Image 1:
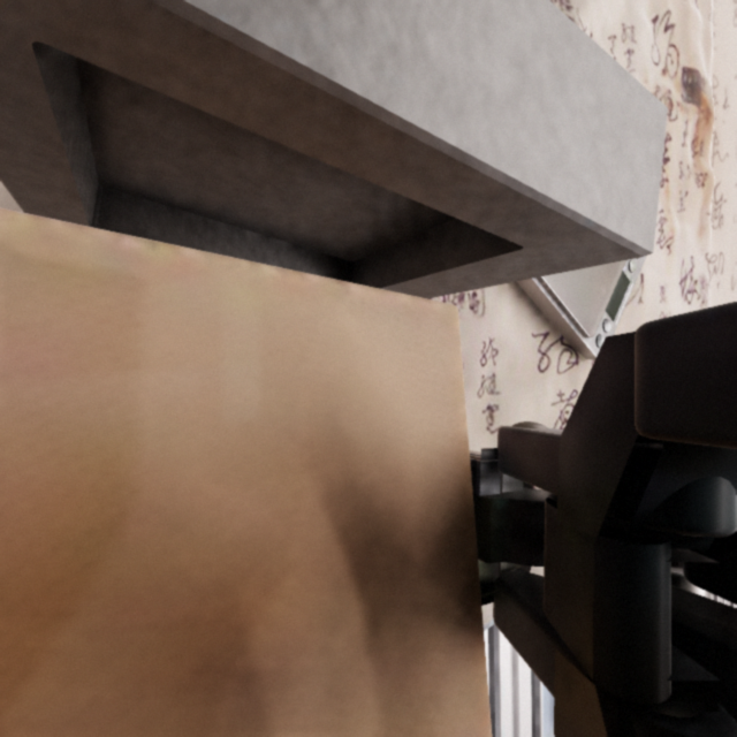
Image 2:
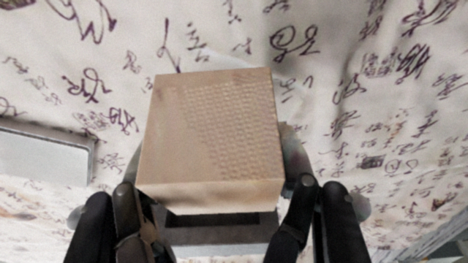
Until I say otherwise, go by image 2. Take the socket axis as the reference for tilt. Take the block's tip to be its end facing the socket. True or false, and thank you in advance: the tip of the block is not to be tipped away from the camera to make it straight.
True
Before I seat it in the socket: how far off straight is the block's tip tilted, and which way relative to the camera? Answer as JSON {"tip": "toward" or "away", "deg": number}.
{"tip": "away", "deg": 12}
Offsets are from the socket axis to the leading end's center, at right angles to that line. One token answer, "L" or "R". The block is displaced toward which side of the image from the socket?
R
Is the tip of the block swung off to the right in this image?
Yes.
